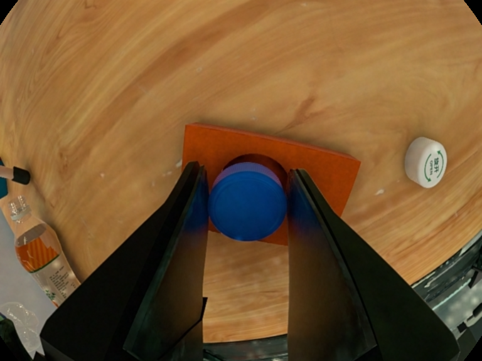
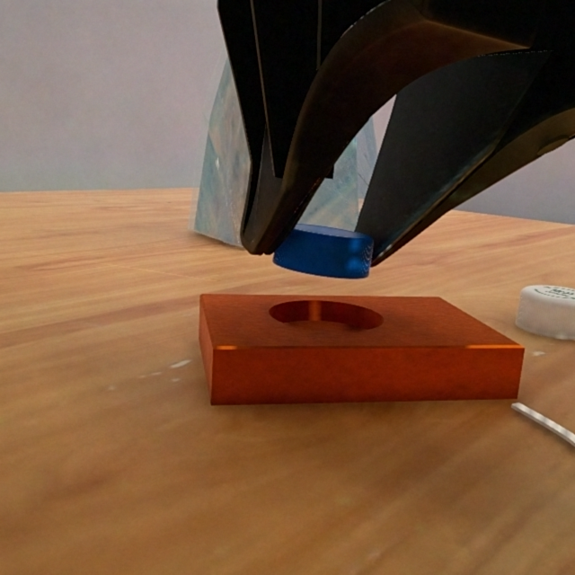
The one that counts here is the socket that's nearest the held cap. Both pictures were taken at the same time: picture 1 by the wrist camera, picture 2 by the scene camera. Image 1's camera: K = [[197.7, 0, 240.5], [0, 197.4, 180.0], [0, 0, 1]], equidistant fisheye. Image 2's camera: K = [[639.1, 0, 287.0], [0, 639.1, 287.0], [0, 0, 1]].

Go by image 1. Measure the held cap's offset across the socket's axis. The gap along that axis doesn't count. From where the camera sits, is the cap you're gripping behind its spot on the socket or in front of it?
In front
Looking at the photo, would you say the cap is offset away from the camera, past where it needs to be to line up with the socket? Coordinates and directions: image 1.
No
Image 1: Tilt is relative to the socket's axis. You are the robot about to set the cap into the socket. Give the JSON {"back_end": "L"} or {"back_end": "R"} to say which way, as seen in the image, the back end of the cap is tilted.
{"back_end": "R"}
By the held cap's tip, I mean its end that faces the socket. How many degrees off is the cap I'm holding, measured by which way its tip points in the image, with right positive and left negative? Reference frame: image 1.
-5°
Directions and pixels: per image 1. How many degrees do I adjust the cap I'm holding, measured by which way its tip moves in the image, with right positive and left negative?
5°
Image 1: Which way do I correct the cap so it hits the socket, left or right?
right
